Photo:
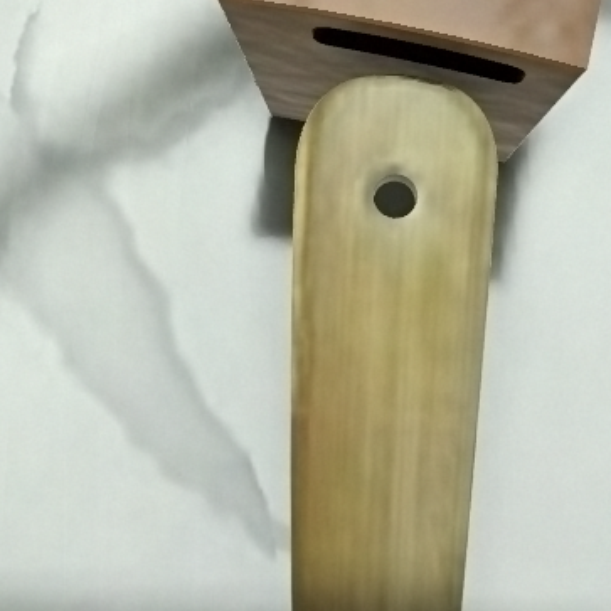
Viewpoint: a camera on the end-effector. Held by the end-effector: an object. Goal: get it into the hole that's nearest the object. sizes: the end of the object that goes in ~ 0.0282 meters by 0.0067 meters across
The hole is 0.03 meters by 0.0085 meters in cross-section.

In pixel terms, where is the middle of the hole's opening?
(418,53)

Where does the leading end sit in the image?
(402,77)

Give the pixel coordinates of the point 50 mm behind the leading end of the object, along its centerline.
(381,423)

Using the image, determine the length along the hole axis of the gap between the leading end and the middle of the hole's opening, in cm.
0.29 cm

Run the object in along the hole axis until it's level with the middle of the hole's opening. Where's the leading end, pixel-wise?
(406,59)

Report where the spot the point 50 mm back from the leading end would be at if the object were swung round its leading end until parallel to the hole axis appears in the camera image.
(329,418)

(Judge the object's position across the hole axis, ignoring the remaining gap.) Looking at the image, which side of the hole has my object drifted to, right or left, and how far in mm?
Left, 1.4 mm

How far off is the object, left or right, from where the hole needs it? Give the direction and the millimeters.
1.4 mm left

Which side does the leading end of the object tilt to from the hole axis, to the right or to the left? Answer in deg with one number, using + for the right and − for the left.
-8.5

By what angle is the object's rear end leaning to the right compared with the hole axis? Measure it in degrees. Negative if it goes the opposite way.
8.5

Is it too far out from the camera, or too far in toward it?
Too far out from the camera, 3.8 mm.

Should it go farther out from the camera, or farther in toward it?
Farther in toward the camera, 3.8 mm.
